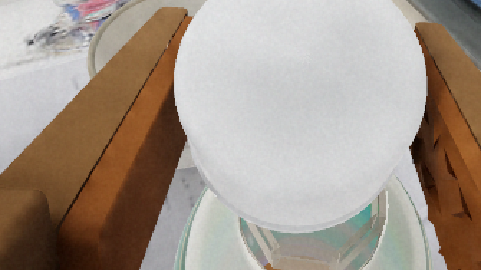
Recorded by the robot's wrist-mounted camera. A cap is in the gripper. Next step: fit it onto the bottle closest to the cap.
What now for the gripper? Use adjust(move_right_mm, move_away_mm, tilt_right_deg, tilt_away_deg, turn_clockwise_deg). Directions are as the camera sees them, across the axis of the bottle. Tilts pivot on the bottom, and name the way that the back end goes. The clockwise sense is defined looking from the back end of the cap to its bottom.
adjust(3.3, -2.4, -2, 9, 0)

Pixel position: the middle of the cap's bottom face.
(297, 107)

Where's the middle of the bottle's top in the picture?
(314, 173)

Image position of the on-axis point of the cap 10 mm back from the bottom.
(300, 77)

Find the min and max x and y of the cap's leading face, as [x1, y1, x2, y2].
[188, 18, 402, 232]

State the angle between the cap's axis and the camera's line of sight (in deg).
20.9

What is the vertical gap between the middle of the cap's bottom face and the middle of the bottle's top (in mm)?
15.6

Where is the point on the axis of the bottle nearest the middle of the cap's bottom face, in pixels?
(319, 125)

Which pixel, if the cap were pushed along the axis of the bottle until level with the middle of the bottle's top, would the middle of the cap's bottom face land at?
(295, 157)
